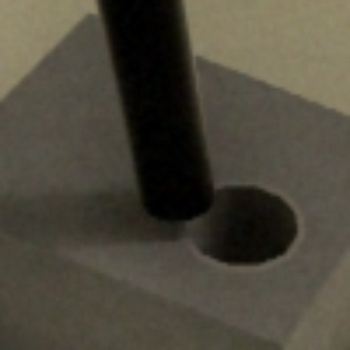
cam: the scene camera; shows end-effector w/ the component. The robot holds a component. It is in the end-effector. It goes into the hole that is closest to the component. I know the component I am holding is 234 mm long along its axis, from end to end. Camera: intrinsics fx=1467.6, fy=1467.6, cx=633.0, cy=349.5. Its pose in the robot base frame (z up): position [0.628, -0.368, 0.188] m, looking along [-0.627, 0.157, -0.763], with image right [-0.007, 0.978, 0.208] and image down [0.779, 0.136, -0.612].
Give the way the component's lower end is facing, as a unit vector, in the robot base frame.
[-0.01, 0.10, -0.99]
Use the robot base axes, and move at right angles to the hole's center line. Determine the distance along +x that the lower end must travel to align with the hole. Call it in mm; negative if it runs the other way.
0.6
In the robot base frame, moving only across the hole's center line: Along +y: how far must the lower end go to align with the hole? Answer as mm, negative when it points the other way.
7.6
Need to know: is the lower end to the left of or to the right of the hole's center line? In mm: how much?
7.3 mm left
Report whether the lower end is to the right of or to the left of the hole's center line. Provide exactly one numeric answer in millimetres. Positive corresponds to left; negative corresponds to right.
7.3
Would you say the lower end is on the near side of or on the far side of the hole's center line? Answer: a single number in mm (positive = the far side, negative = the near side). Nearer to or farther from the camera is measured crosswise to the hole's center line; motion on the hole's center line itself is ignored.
2.0
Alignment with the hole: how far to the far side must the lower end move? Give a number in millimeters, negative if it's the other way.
-2.0
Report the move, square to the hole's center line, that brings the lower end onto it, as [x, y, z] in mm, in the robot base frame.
[0.6, 7.6, 0.0]
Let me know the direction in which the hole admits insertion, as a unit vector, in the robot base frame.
[0.00, 0.00, -1.00]
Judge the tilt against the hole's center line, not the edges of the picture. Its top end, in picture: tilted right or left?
left
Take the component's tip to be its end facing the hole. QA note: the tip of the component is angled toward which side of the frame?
Right
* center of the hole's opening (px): (242, 224)
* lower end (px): (178, 195)
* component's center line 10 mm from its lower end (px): (166, 133)
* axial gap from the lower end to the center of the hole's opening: 2.9 mm
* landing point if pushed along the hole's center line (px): (179, 211)
